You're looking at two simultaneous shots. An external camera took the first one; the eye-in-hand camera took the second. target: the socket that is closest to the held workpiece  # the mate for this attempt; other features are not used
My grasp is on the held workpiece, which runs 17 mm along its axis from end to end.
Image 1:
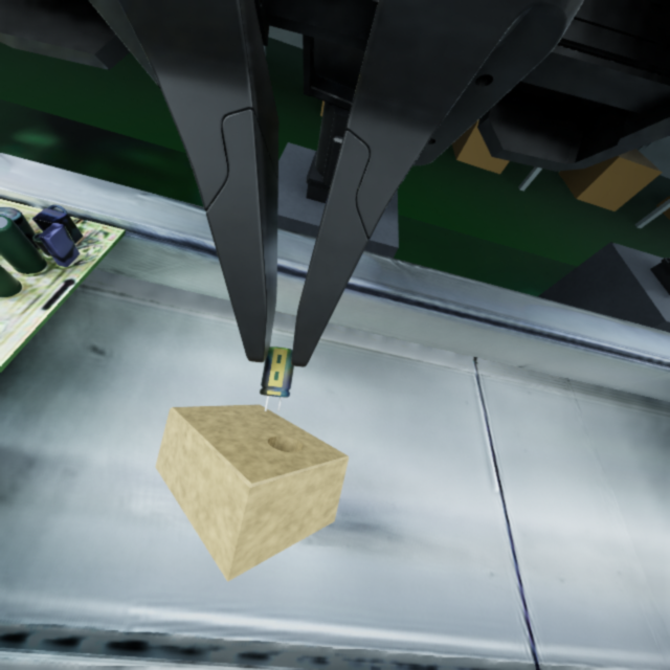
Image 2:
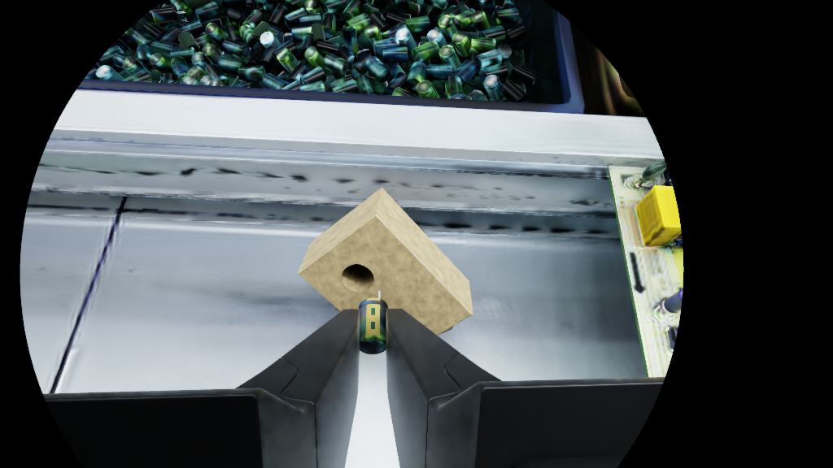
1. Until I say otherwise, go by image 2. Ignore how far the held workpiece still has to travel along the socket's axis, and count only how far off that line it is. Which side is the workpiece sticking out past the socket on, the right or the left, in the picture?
right
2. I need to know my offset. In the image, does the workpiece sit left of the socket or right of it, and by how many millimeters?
Right of it, 5.6 mm
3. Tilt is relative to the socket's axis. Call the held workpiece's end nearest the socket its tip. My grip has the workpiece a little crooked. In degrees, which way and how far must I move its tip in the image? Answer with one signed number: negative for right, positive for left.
-7°
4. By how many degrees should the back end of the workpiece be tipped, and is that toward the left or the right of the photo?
7°, toward the left.
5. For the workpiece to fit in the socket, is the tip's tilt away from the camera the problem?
No
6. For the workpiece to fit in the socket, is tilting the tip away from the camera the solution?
Yes
